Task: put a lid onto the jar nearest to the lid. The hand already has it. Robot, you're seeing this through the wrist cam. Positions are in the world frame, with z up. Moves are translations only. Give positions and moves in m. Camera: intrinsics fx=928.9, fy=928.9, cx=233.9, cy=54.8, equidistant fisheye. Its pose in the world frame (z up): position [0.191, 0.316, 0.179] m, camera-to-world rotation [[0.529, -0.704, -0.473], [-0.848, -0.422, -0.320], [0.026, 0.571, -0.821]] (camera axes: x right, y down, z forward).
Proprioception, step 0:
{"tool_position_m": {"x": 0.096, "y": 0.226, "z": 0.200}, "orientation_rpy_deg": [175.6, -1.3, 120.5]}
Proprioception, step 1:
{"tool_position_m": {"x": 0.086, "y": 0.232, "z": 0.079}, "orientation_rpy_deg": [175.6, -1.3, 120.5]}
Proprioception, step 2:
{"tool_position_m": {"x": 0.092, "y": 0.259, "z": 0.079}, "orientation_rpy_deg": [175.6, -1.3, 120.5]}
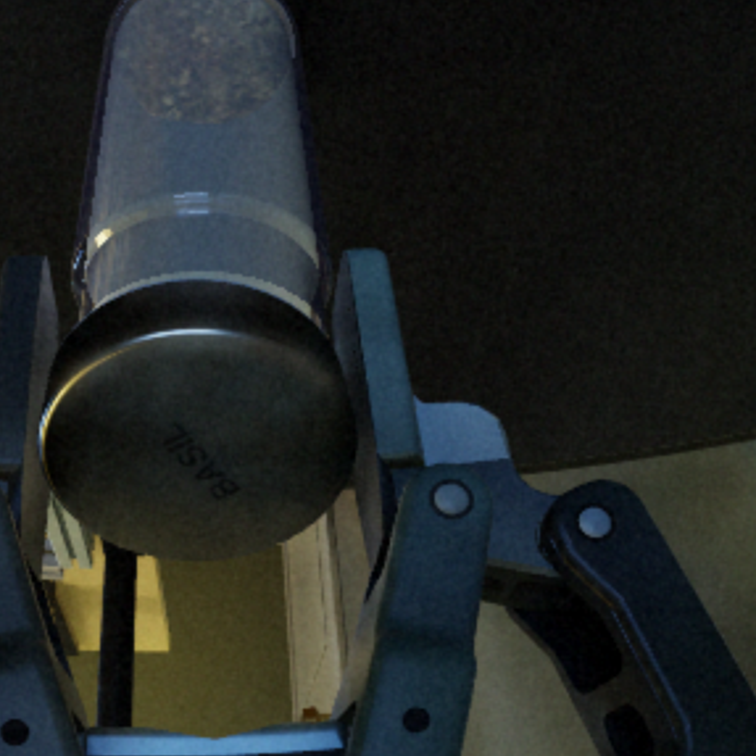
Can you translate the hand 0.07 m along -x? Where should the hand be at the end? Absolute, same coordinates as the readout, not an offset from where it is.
{"x": 0.022, "y": 0.259, "z": 0.079}
